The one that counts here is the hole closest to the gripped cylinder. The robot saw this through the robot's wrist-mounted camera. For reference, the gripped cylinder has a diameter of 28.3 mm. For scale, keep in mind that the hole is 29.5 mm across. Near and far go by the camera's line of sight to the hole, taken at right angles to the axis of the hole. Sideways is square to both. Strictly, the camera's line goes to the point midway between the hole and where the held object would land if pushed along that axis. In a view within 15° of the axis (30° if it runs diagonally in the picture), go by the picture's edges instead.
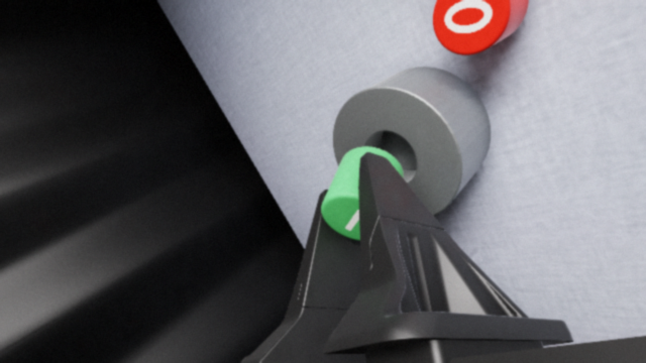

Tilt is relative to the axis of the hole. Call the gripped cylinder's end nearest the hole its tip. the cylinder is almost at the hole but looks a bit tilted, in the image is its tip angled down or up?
its tip is angled up.
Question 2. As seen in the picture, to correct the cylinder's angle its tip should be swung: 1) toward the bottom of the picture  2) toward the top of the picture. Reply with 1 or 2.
1
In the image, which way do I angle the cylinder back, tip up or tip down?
Tip down
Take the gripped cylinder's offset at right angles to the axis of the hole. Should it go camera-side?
No.
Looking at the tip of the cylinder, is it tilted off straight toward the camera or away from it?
Away
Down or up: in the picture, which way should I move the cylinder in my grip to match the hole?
down
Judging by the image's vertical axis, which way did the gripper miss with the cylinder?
Up
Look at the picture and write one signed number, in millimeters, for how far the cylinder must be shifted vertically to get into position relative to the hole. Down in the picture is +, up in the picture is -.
+0.8 mm
